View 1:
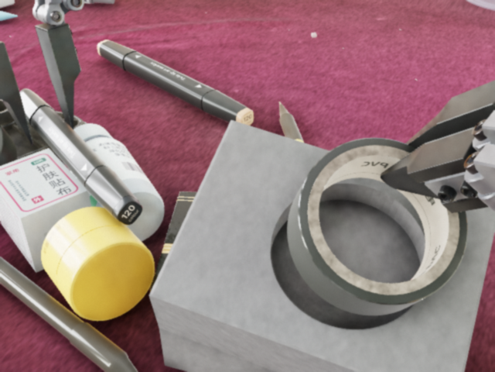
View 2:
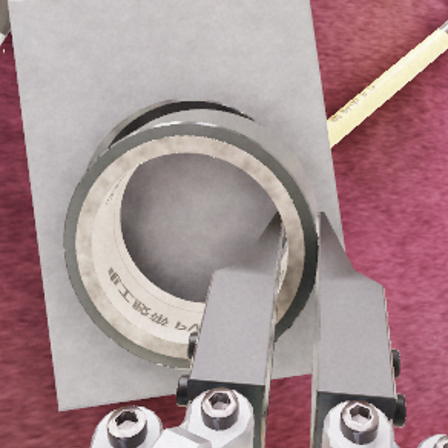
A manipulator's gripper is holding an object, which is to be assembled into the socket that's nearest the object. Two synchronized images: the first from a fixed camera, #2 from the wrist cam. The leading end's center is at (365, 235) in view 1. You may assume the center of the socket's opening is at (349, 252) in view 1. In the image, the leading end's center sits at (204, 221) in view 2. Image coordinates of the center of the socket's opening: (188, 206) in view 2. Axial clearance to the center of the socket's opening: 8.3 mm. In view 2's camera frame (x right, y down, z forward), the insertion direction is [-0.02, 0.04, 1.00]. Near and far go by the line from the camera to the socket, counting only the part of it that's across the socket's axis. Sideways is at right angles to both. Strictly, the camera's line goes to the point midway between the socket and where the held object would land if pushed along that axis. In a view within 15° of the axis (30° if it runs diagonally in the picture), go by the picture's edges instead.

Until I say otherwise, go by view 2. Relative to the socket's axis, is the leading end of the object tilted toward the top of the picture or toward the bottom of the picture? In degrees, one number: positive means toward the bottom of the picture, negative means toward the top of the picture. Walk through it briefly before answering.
Leading end at (204, 221)
20 mm back along its center line: (190, 247)
If it were straight, that would be at (198, 231)
The difference has a component of 15.8 px toward the bottom of the picture
At about 4.52 px/mm, that's 15.8 / 4.52 = 3.5 mm
Its rear end leans asin(3.5 / 20) = 10° that way, so its leading end points toward the top of the picture
So: -10
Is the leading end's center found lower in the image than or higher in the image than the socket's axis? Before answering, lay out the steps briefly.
Leading end at (204, 221), socket at (188, 206)
Gap along the axis ≈ 8.3 mm
Pushed straight in, it lands at (207, 217)
Its miss has a component of 10.9 px toward the bottom of the picture
Scale that way ≈ 3.78 px/mm
Offset = 10.9 / 3.78 = 2.9 mm
So: lower
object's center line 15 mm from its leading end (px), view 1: (378, 223)
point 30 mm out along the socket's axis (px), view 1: (362, 214)
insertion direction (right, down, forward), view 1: [-0.01, 0.49, 0.87]
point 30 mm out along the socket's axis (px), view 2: (175, 219)
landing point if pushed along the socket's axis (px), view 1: (362, 245)
